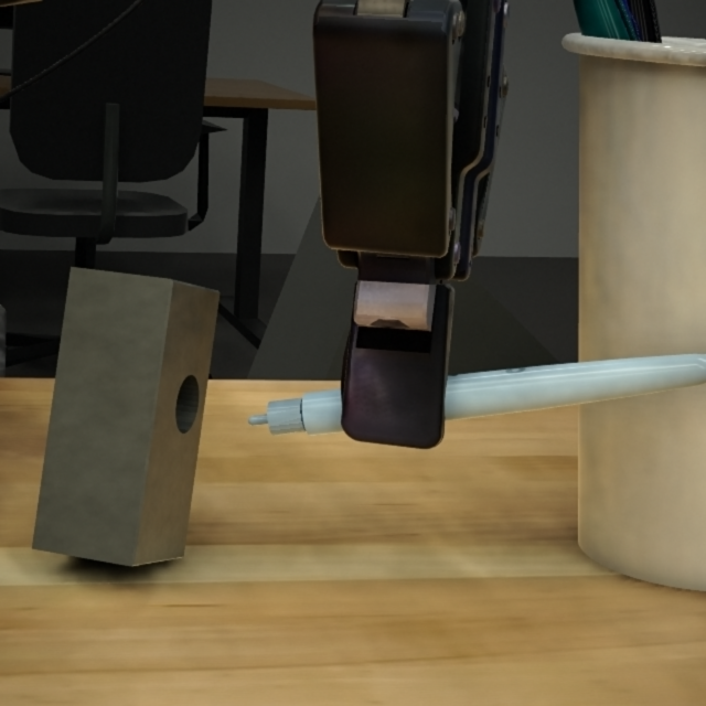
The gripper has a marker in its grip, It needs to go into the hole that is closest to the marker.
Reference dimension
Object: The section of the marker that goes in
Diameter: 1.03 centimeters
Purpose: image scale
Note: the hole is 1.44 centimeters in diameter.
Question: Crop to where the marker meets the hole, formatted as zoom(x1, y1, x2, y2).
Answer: zoom(130, 270, 370, 510)
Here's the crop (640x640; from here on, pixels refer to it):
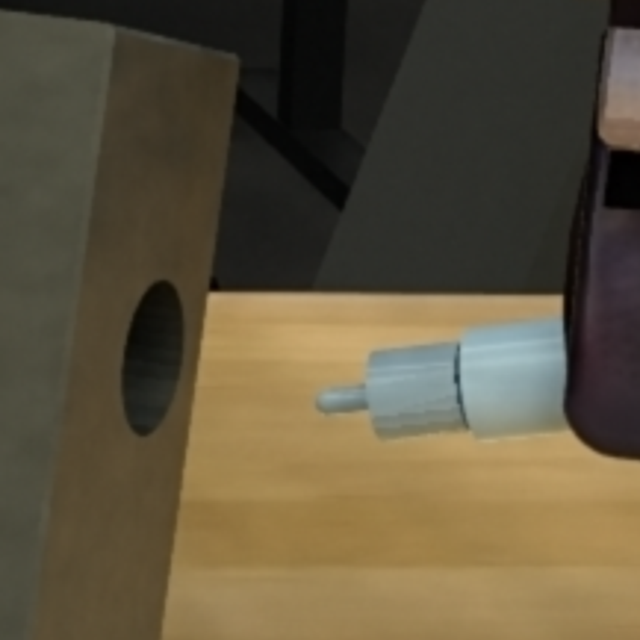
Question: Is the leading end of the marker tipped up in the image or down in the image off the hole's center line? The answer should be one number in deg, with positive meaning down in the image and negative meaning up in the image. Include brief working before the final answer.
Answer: Leading end at [315, 403]
20 mm back along its center line: [530, 379]
If it were straight, that would be at [525, 434]
The difference has a component of 55.5 px up in the image
At about 11.25 px/mm, that's 55.5 / 11.25 = 4.9 mm
Its rear end leans asin(4.9 / 20) = 14° that way, so its leading end points down in the image
=> 14
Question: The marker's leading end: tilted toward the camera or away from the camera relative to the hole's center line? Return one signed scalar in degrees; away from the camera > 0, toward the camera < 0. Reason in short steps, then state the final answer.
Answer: If it were straight, the marker would be seen about 70° from end-on
It's seen about 74° from end-on
Its rear end leans 74 - 70 = 4° away from the camera, so its leading end points toward the camera
=> -4
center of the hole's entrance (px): [153, 358]
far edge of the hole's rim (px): [182, 362]
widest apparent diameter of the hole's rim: 158 px
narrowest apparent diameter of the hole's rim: 59 px
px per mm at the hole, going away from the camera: 4.1
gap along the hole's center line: 16.1 mm
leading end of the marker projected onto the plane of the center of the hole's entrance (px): [150, 379]
